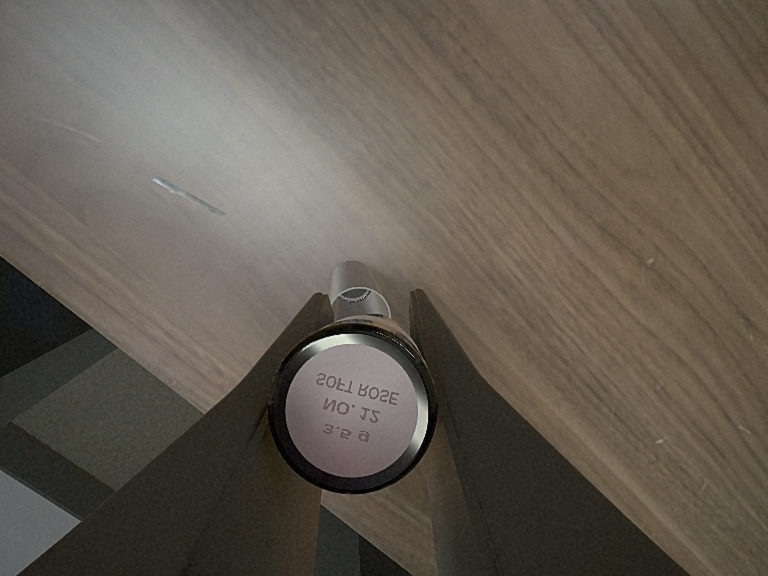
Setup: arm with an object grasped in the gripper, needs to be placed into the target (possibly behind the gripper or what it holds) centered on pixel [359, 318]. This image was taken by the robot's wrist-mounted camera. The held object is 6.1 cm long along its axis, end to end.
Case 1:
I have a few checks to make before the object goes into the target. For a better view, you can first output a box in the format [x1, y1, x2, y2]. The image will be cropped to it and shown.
[300, 196, 680, 576]
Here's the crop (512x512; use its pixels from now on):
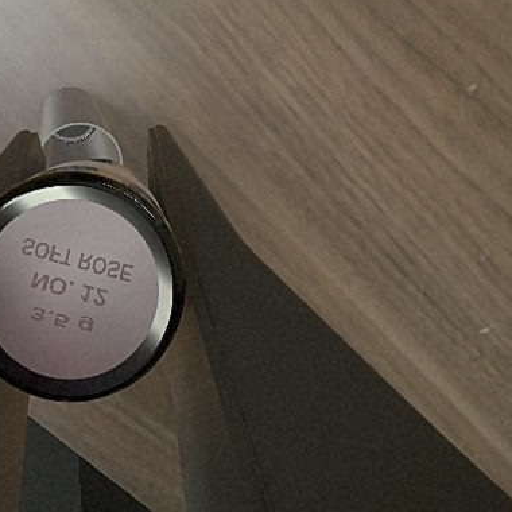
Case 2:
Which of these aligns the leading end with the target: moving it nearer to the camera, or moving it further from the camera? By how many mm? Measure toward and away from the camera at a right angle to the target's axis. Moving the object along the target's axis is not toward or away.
Nearer, 1.6 mm
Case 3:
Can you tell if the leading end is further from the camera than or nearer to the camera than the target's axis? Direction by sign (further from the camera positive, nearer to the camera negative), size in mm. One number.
1.6
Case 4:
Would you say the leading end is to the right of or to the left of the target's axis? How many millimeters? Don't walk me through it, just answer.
Right, 2.4 mm
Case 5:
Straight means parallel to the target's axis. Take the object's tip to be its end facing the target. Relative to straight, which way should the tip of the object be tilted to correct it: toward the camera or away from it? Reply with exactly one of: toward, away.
toward
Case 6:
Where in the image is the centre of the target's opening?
x=79, y=165
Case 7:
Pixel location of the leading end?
x=99, y=201
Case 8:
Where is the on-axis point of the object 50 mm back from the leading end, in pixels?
x=79, y=260
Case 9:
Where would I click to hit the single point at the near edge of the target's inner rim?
x=70, y=125
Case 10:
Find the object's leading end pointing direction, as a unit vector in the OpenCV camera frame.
[0.02, 0.02, 1.00]
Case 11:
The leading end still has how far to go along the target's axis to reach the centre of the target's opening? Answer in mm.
20.7 mm
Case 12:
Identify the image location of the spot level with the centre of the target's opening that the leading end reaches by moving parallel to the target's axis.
x=91, y=169
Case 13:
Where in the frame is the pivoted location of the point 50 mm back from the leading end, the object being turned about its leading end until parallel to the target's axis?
x=142, y=369
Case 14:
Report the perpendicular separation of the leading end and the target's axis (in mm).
2.9 mm
